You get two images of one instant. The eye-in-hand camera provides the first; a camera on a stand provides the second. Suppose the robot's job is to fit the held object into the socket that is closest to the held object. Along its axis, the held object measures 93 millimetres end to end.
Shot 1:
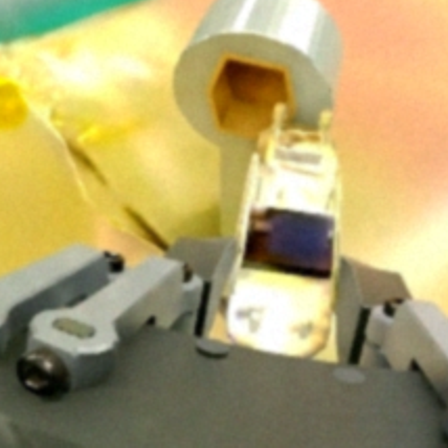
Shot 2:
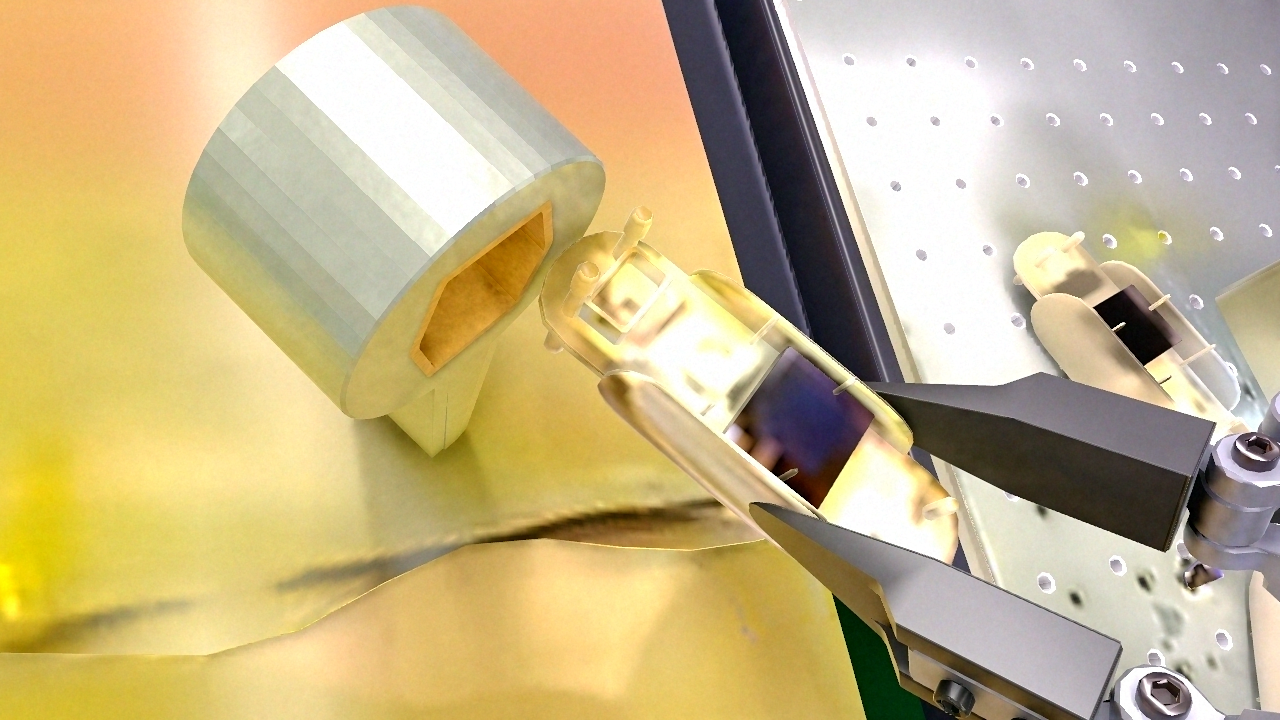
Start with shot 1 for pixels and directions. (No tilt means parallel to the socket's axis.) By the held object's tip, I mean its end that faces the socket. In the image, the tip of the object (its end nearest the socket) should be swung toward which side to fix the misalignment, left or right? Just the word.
right
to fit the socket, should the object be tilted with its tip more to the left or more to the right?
right
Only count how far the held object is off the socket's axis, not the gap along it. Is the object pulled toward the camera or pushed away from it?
pushed
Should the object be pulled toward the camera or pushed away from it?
pulled
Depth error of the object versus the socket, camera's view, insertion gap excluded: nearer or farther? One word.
farther
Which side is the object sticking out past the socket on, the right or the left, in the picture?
right
